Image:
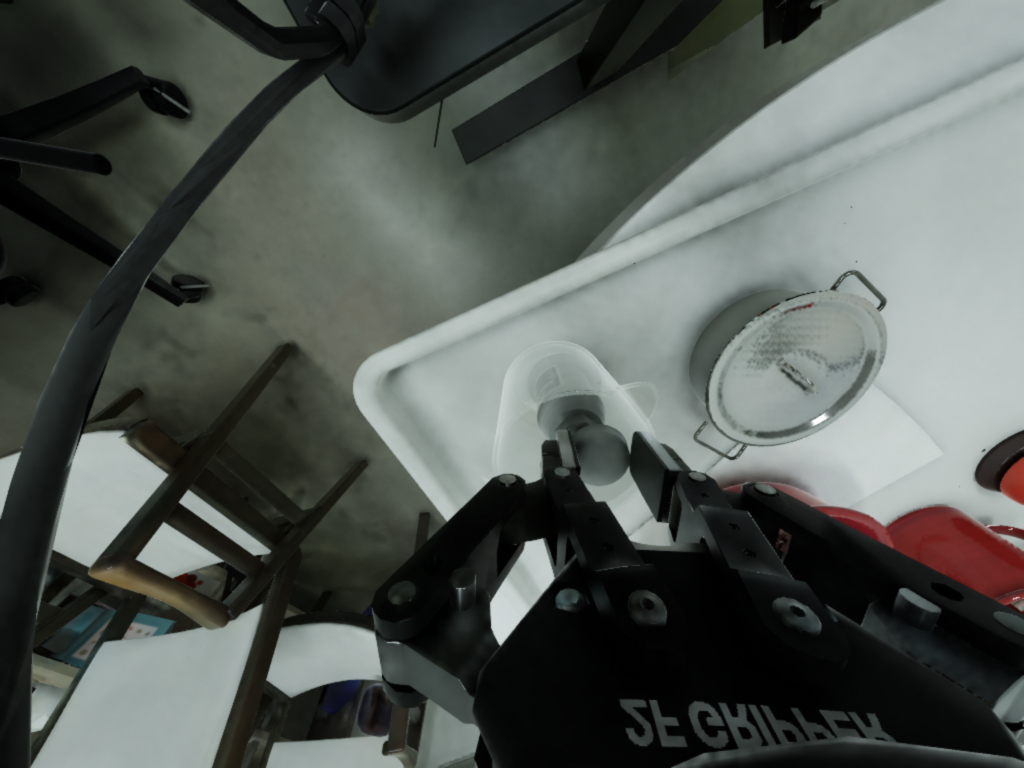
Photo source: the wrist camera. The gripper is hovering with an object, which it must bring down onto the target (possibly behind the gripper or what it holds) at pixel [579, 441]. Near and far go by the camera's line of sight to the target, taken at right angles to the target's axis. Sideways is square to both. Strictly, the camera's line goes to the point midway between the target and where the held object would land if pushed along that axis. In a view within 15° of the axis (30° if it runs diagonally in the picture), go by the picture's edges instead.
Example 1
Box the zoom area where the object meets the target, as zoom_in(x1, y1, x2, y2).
zoom_in(560, 360, 670, 470)
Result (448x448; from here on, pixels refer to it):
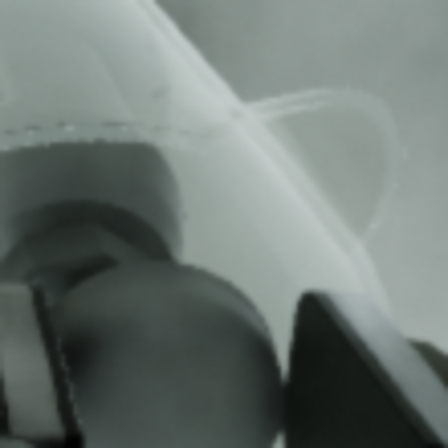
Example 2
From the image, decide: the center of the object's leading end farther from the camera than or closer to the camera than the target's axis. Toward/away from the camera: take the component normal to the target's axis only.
Closer
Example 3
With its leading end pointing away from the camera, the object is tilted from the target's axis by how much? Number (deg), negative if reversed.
11
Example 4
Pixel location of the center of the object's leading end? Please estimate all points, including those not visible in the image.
[149, 376]
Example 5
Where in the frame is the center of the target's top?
[78, 331]
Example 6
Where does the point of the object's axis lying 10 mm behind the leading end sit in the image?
[166, 419]
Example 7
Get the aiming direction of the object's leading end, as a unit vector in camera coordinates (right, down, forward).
[0.04, -0.30, 0.95]
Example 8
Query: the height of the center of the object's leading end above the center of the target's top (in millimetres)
14.7 mm
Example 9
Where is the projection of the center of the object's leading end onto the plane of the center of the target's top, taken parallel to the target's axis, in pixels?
[121, 303]
